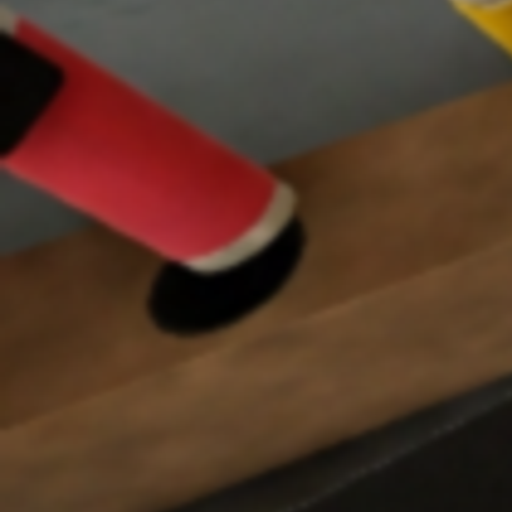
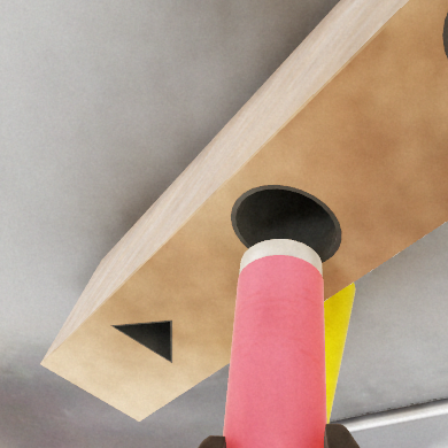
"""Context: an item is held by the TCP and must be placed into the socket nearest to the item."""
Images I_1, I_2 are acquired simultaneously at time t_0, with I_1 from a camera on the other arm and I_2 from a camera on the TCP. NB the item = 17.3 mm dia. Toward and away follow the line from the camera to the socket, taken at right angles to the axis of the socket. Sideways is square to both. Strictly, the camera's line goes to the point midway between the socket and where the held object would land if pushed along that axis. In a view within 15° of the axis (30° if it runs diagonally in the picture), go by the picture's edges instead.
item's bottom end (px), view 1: (244, 228)
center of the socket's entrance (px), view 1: (228, 269)
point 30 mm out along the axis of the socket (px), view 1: (90, 200)
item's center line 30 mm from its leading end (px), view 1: (91, 138)
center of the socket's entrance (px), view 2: (285, 228)
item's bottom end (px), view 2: (281, 264)
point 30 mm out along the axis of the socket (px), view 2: (245, 347)
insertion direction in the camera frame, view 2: [0.24, -0.63, 0.74]
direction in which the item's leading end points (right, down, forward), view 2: [0.03, -0.66, 0.75]
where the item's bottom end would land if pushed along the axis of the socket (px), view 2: (286, 249)
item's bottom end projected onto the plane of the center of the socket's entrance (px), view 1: (263, 238)
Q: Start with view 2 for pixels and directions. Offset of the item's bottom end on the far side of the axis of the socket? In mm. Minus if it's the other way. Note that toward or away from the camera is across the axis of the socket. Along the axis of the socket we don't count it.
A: 6
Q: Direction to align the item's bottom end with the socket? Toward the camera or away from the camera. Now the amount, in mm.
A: toward, 6 mm
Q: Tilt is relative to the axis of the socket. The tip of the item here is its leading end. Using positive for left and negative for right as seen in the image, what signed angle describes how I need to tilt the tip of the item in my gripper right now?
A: -11.9°
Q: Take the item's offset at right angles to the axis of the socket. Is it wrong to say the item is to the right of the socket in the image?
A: No
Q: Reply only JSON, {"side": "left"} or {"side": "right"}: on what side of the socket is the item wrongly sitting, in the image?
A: {"side": "right"}
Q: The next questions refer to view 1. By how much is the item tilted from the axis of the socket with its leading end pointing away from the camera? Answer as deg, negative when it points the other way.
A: -11.9
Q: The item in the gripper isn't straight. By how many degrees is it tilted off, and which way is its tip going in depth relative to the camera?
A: 11.9°, tip toward the camera
